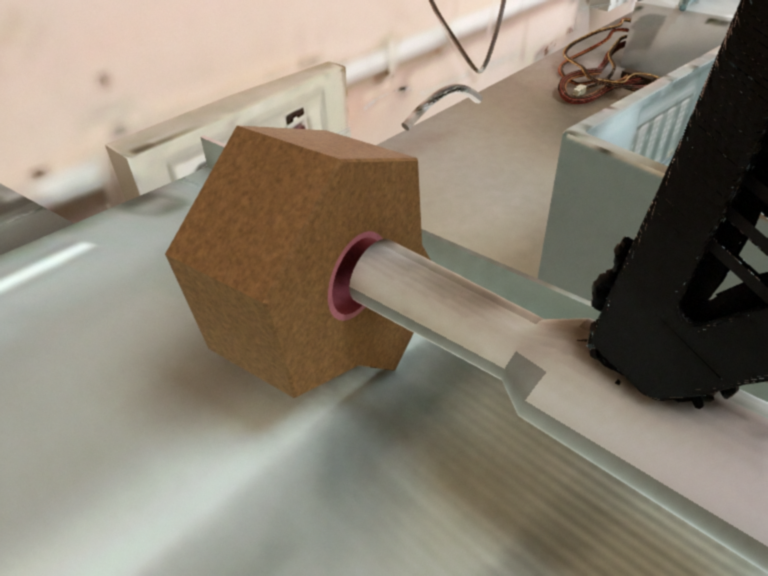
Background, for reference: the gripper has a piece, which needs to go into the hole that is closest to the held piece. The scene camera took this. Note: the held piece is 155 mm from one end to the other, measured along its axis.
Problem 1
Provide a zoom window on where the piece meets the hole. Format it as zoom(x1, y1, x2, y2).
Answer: zoom(270, 130, 610, 470)
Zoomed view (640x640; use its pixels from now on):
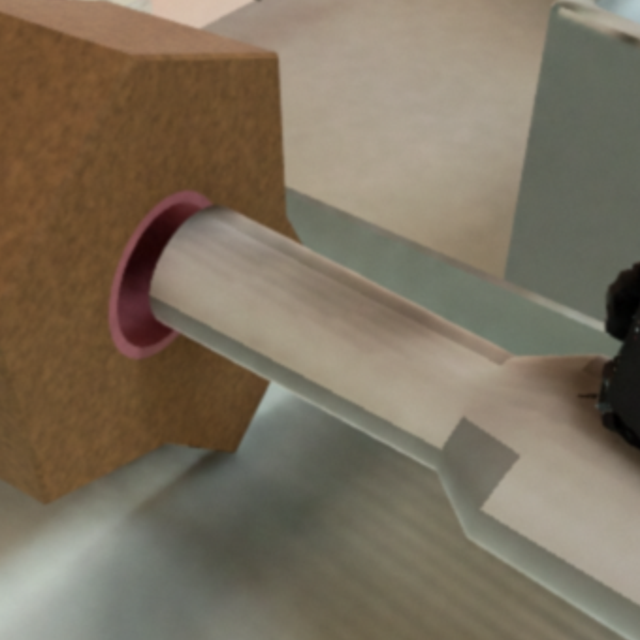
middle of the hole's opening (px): [168, 274]
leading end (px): [193, 263]
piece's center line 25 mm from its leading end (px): [365, 358]
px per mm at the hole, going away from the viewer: 4.0
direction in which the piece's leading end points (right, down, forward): [-0.77, -0.43, 0.46]
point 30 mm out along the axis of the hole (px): [386, 368]
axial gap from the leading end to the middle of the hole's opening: 2.5 mm
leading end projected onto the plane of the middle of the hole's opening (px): [177, 256]
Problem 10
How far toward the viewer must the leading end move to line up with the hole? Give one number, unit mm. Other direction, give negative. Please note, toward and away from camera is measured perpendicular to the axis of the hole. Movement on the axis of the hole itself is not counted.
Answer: 0.4
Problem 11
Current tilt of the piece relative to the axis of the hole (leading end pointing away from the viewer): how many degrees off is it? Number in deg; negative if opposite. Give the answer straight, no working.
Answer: 1
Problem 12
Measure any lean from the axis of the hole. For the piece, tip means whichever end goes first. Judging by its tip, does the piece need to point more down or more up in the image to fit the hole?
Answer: down
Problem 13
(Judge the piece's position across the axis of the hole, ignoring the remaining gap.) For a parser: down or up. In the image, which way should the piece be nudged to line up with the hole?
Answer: down
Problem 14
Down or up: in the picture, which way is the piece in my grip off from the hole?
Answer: up
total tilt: 5°
